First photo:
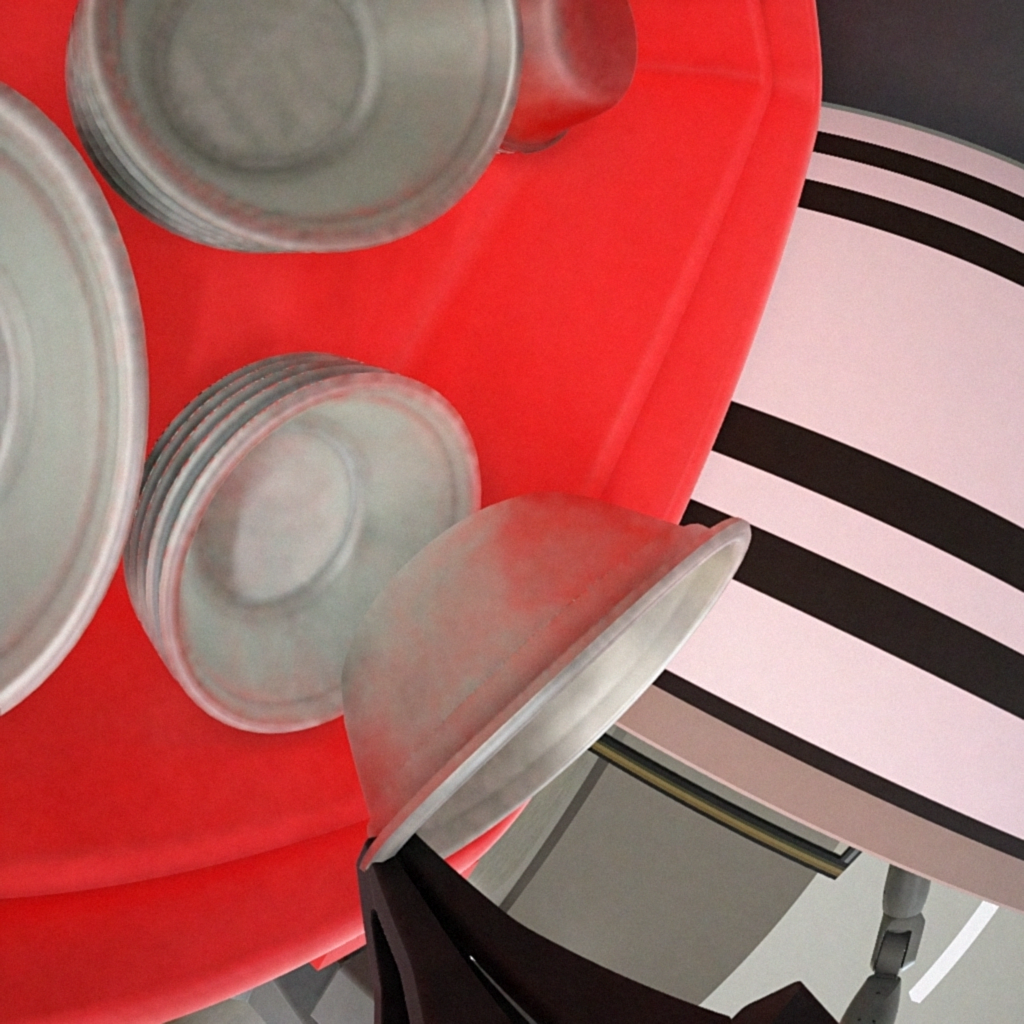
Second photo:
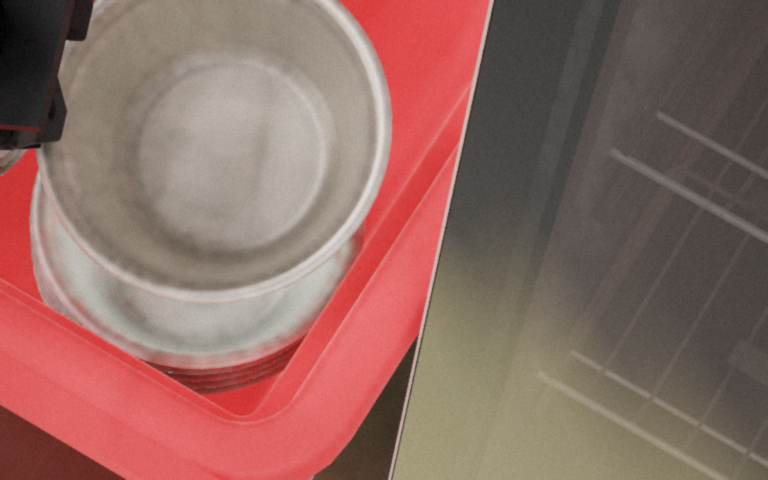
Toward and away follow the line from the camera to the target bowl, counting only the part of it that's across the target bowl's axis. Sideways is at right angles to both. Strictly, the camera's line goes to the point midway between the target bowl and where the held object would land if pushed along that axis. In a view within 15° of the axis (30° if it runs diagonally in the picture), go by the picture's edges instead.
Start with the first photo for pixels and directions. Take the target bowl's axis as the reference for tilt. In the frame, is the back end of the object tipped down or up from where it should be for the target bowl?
down
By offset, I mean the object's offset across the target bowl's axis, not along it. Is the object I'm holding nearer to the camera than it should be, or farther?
It's farther than it should be.
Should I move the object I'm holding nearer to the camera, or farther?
I should move it nearer.
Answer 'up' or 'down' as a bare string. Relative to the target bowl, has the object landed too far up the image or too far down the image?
up
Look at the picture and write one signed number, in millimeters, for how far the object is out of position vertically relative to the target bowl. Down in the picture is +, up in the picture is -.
-13.4 mm
